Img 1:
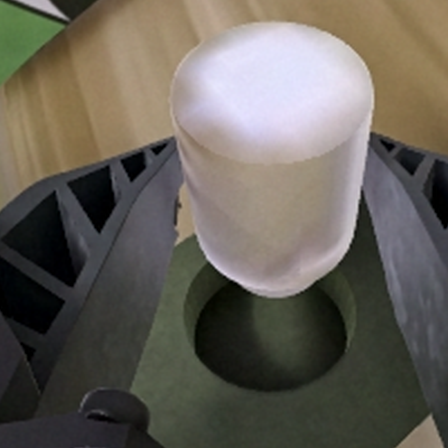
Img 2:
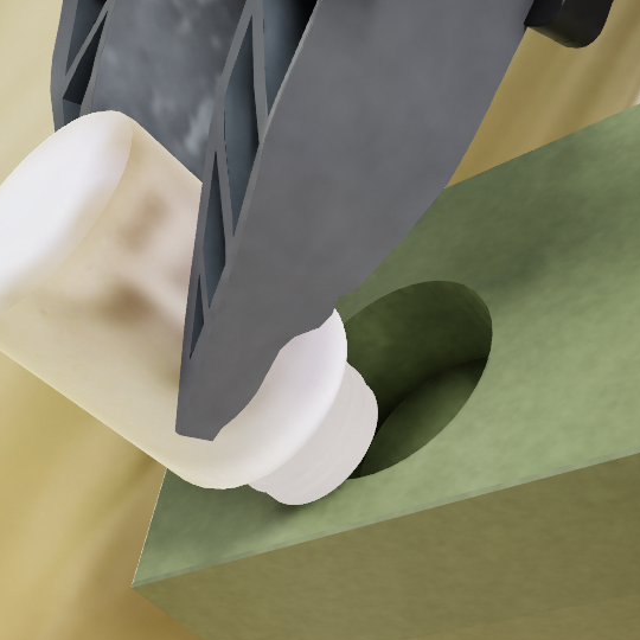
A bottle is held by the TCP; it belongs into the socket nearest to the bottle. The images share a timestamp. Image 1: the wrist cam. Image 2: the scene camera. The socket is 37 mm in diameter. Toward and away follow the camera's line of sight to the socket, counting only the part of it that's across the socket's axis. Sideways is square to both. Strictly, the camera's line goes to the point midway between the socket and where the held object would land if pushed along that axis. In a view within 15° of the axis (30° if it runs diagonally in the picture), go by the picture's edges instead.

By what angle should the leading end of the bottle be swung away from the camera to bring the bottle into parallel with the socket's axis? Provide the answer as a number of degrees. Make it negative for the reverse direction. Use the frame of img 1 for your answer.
+4
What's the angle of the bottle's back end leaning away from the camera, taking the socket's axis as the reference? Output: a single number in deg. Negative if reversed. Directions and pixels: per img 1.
+4
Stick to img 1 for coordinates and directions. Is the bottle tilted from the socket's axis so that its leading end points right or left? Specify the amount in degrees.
right, 1°
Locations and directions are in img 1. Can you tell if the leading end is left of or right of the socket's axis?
right
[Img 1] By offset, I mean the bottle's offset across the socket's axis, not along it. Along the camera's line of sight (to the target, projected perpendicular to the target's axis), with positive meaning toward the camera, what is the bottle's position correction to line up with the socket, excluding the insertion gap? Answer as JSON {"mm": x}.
{"mm": 14}
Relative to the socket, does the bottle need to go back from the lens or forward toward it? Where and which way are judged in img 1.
Forward toward the lens, 14 mm.
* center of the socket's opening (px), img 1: (269, 311)
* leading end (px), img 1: (276, 255)
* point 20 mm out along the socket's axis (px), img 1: (268, 277)
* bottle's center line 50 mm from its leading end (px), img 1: (272, 107)
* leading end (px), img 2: (318, 440)
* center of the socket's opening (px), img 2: (384, 376)
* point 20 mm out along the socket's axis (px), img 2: (306, 292)
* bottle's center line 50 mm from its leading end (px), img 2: (69, 238)
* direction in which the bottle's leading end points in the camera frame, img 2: [0.62, 0.52, 0.59]
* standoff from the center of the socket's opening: 1 mm
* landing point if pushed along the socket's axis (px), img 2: (322, 443)
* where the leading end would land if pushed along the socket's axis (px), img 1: (276, 256)
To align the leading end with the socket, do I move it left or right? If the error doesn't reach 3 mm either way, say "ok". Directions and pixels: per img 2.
right
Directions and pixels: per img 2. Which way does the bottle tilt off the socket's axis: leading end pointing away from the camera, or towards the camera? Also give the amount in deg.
away, 1°
